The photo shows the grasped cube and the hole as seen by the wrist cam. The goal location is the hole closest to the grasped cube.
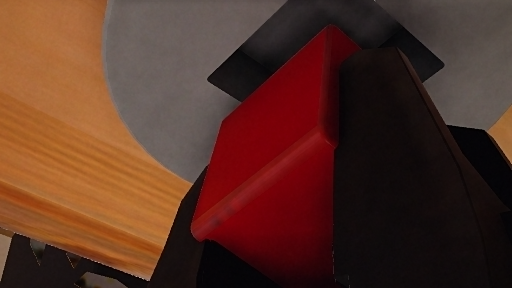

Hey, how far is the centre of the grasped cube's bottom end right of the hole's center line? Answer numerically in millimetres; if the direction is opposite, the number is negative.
-1.1

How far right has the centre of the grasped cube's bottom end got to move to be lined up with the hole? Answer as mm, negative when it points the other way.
1.1

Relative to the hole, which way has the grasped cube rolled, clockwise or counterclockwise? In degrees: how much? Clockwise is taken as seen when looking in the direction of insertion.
counterclockwise, 2°

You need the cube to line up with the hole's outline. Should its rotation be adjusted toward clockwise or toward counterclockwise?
It should be adjusted toward clockwise.

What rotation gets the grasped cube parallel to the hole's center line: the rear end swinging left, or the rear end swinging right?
right

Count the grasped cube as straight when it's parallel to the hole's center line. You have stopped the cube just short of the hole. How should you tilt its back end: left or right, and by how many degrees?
Right, 10°

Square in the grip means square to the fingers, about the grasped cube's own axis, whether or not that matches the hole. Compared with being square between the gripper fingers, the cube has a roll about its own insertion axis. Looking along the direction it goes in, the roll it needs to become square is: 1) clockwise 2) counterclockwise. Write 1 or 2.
1

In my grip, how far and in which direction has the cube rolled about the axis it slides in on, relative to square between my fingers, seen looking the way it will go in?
2° counterclockwise

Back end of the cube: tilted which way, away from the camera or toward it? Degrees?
Toward the camera, 9°

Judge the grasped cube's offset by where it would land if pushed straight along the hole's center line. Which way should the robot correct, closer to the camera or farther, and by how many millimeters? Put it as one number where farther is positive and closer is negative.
-5.3 mm

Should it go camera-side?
Yes.
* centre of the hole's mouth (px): [327, 72]
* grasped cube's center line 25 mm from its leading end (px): [328, 223]
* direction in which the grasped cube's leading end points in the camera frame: [0.13, -0.64, 0.76]
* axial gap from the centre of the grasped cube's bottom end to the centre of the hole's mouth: 7.5 mm
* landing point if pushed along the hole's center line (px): [326, 94]
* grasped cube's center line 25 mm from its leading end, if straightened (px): [361, 235]
